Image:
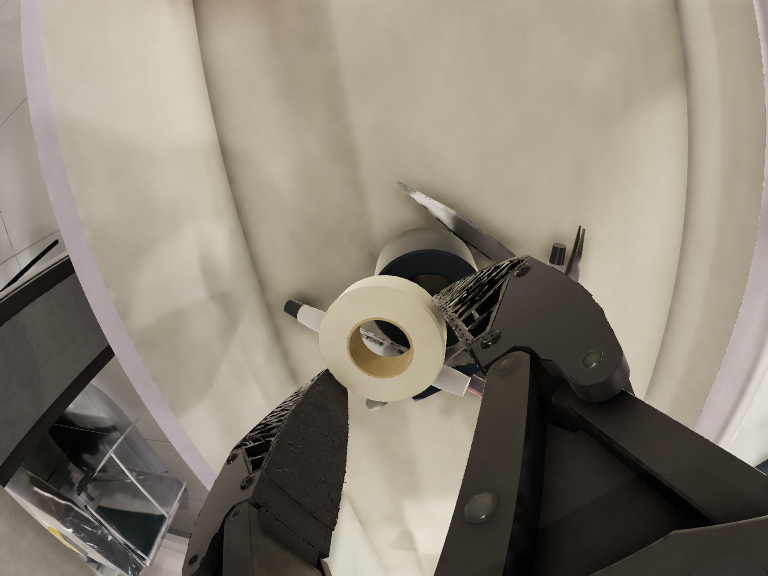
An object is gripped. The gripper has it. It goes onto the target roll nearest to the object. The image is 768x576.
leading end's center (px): (387, 331)
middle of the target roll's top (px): (428, 305)
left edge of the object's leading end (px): (331, 327)
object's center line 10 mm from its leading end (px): (382, 342)
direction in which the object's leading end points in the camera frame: [0.19, -0.28, 0.94]
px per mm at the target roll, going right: 2.2
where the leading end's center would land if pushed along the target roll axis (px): (390, 303)

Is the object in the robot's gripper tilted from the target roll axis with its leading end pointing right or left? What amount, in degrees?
7° right

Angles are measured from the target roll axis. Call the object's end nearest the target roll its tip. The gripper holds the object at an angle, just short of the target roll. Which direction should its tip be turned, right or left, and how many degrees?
Left, 7 degrees

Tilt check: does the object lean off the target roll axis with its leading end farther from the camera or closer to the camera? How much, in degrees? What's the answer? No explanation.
10° farther

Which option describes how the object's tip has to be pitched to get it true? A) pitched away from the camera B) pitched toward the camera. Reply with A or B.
B

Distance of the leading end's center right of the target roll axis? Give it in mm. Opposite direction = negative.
-17.2

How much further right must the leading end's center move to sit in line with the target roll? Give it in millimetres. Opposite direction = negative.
17.2
